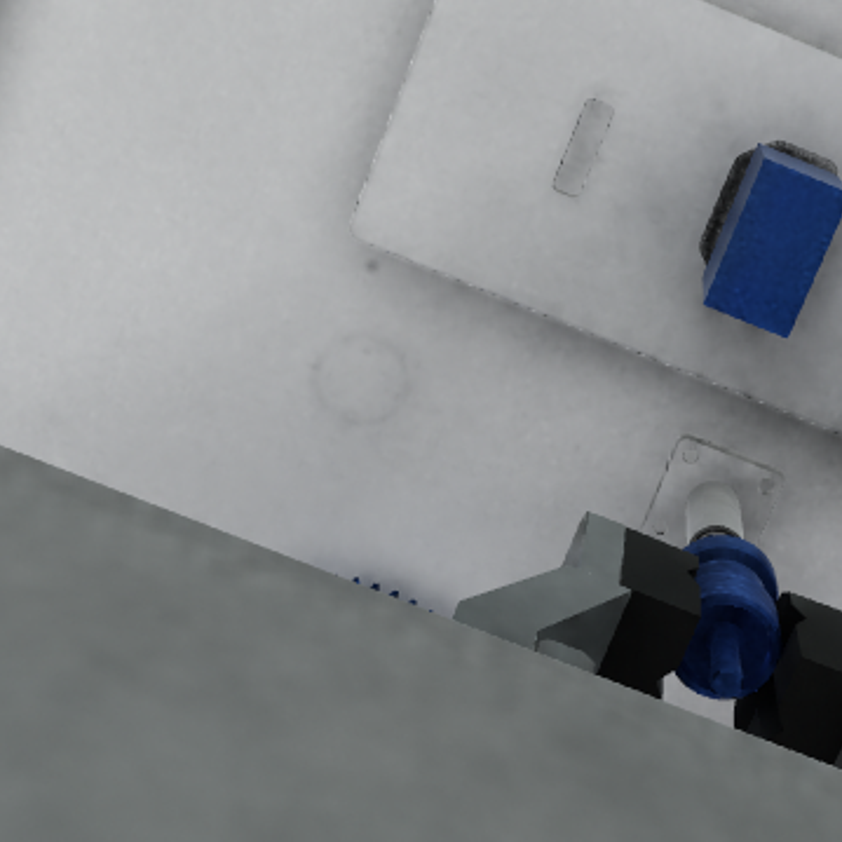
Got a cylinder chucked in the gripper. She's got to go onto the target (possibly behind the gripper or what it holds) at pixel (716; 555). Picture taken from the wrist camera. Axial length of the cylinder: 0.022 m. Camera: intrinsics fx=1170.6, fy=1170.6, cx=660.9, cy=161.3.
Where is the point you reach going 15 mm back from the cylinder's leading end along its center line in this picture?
[725, 650]
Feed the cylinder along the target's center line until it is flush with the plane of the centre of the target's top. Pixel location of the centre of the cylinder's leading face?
[716, 532]
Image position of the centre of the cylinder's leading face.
[720, 584]
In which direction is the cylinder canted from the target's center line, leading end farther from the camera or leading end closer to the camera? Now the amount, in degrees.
0.0°
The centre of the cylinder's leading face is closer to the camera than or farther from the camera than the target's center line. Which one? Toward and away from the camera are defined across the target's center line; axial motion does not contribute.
closer
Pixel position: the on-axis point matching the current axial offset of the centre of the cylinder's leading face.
[719, 609]
